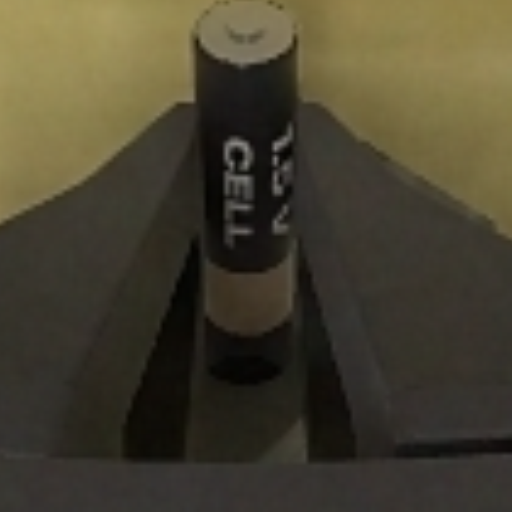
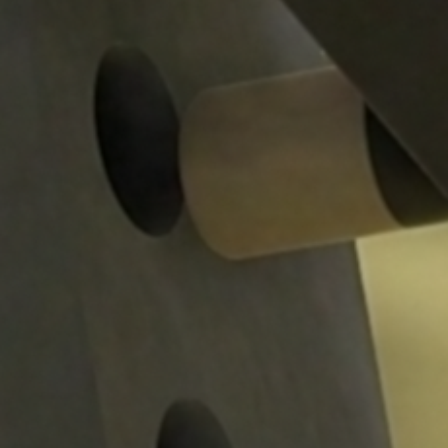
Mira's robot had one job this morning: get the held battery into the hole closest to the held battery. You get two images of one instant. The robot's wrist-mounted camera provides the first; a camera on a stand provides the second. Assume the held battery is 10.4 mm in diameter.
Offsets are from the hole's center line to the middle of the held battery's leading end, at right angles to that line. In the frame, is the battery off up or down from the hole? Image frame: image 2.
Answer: down

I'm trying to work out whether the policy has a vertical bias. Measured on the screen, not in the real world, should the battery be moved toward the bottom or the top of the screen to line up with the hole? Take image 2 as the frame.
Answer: Top

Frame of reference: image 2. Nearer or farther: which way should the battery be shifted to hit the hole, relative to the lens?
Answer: Nearer

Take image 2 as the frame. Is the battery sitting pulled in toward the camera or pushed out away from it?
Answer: Pushed out away from the camera, 2 mm.

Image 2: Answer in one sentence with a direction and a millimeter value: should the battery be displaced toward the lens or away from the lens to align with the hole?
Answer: It should be displaced 2 mm toward the lens.

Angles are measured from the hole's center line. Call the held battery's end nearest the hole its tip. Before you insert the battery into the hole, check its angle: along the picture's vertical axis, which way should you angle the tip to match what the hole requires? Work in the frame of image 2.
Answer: Down

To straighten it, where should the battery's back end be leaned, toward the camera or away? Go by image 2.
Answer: It should be leaned toward the camera.

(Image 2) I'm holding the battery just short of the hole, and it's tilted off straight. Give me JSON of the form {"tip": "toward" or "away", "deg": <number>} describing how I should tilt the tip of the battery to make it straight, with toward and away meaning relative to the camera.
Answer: {"tip": "away", "deg": 2}

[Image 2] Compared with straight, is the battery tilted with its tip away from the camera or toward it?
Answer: It's tilted with its tip toward the camera.
